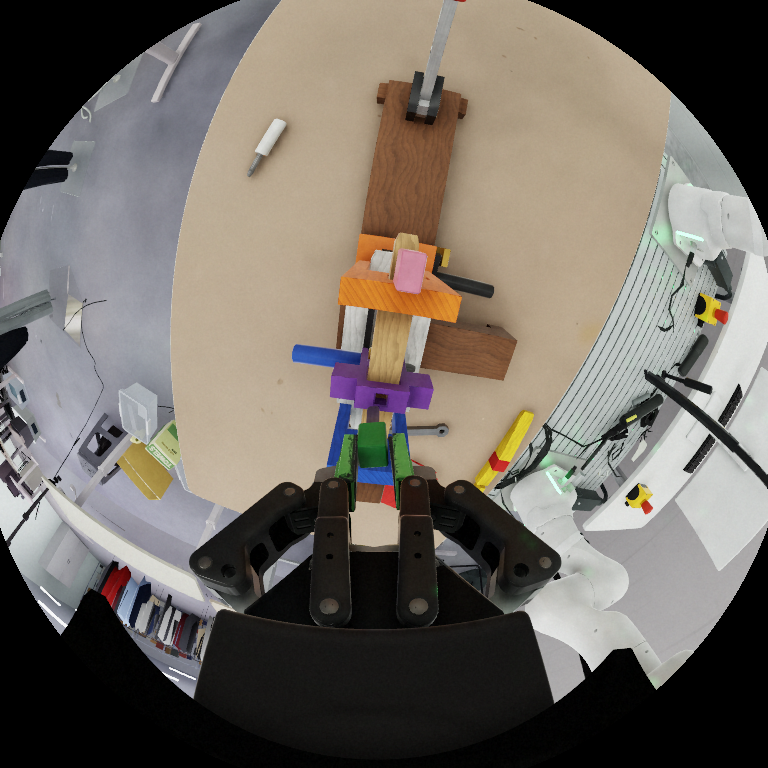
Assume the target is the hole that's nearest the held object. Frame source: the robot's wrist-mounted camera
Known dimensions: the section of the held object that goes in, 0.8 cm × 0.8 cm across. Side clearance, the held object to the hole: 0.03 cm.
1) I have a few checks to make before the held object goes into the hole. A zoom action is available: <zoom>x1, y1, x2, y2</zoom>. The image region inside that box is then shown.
<zoom>330, 370, 430, 470</zoom>
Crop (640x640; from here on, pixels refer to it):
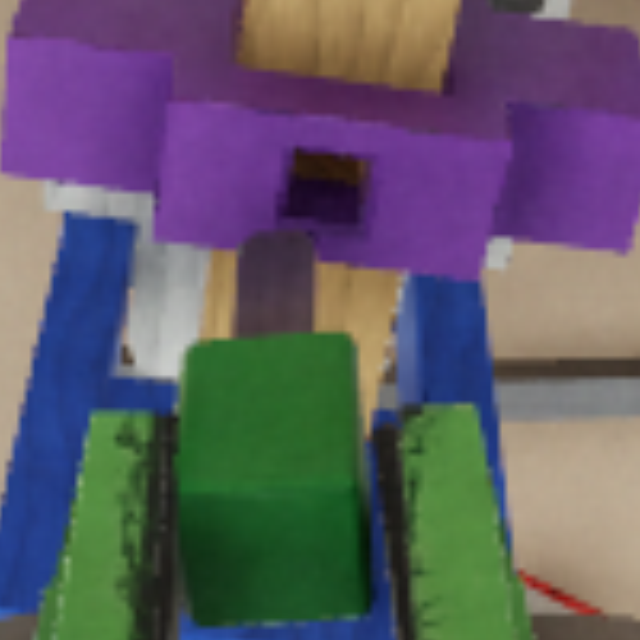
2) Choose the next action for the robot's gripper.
Tilt the held object's rear end 5° away from the camera, pivoting on its leading end. Roll it 13° clockwise, as seen from its rear end. Move the held object 4.9 mm right and 6.7 mm towards the camera. Then slide it straight in.
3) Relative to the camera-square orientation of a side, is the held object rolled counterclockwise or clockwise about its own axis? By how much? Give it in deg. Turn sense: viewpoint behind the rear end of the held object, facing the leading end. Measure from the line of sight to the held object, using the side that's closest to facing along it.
7° counterclockwise
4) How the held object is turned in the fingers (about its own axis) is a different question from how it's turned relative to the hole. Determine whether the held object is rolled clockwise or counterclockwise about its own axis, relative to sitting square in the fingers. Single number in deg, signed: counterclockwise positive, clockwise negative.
6
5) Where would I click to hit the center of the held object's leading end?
[280, 250]
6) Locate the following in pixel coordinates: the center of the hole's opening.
[328, 193]
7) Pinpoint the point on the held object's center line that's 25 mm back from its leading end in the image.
[276, 381]
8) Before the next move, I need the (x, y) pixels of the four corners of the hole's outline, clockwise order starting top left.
[290, 150], [379, 161], [365, 235], [278, 224]
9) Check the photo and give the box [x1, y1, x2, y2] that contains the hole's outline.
[278, 150, 379, 235]
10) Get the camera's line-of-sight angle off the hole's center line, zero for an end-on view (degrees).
33
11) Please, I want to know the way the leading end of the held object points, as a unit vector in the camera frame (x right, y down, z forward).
[-0.02, -0.42, 0.91]
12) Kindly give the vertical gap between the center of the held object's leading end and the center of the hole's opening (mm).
1.1
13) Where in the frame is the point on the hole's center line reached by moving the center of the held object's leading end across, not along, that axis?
[328, 198]
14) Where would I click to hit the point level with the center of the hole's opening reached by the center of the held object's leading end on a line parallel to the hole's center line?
[280, 244]
